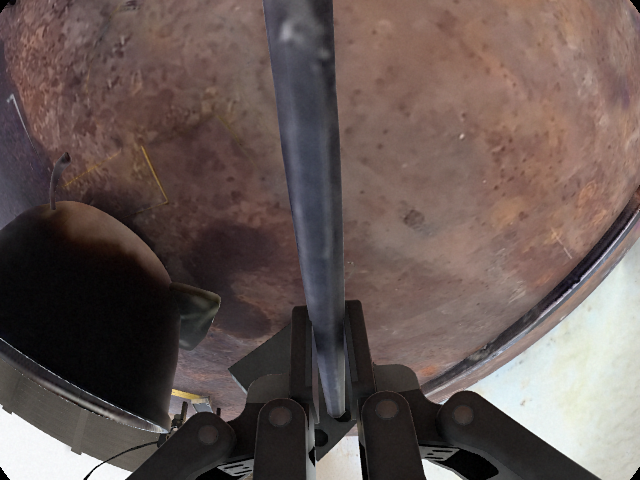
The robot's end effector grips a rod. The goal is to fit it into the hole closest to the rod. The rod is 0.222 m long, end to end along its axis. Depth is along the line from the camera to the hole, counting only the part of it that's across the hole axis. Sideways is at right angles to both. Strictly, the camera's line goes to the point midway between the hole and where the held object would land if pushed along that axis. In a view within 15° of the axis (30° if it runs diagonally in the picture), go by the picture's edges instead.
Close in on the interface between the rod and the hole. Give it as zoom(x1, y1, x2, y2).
zoom(290, 360, 390, 460)
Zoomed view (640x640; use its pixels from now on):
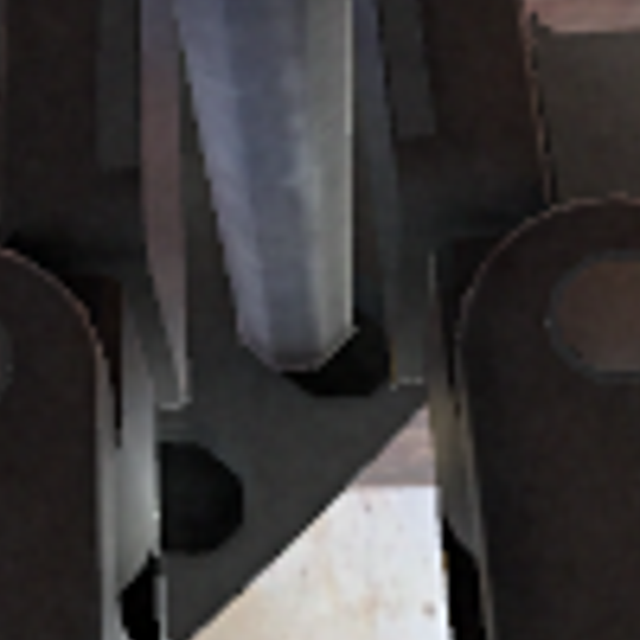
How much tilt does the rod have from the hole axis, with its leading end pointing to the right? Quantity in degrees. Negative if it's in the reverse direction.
+7
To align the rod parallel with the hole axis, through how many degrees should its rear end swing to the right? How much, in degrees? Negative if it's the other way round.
+7
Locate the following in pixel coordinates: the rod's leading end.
(294, 321)
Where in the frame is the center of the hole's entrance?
(336, 334)
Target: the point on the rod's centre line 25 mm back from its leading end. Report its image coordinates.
(288, 257)
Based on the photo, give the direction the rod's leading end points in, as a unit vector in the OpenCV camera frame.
[0.07, 0.78, 0.62]
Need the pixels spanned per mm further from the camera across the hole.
8.2
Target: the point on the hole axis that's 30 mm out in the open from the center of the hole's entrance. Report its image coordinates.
(379, 259)
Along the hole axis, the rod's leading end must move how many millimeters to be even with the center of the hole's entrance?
Unclear from this far: roughly 0 to 11 mm. A closer look would settle it.
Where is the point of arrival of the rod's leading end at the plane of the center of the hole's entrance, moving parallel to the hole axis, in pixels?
(291, 327)
